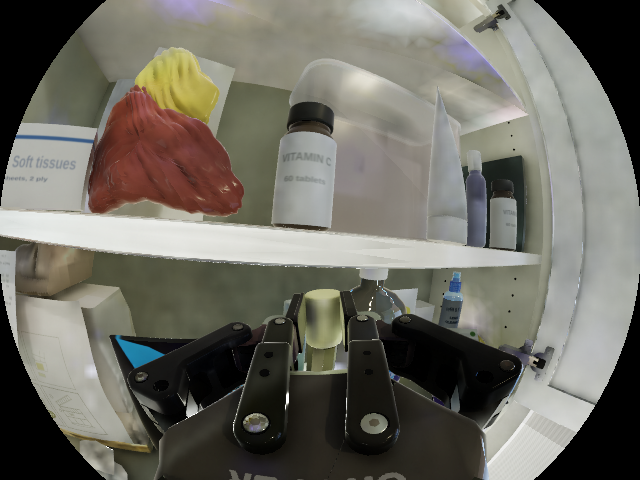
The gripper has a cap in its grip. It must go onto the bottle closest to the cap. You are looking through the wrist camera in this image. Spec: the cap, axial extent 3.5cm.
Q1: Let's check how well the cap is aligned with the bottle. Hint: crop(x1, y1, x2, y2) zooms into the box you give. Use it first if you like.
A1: crop(280, 270, 380, 370)
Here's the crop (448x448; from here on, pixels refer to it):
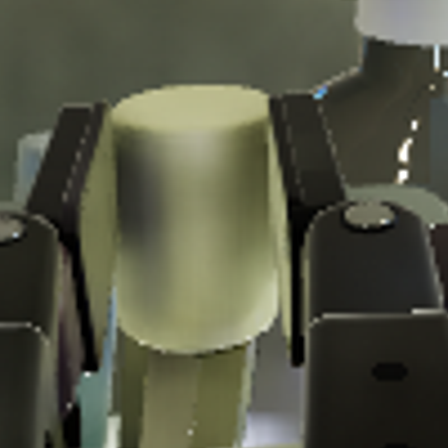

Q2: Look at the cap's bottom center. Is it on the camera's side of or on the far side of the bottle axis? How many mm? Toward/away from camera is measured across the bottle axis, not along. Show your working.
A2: Bottom at [197, 316], bottle at [192, 325]
Gap along the axis ≈ 2.8 mm
Pushed straight on, it lands at [196, 331]
Its miss has a component of 5.6 px towards the camera
Scale that way ≈ 2.84 px/mm
Offset = 5.6 / 2.84 = 2.0 mm
Answer: 2.0 mm to the camera's side

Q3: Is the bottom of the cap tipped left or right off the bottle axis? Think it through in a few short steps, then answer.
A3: Bottom at [197, 316]
30 mm back along its center line: [189, 136]
If it were straight, that would be at [215, 135]
The difference has a component of 25.2 px left
At about 6.84 px/mm, that's 25.2 / 6.84 = 3.7 mm
Its top leans asin(3.7 / 30) = 7° that way, so its bottom points right
Answer: right
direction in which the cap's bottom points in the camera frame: [0.04, 1.00, 0.04]
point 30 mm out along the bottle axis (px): [209, 148]
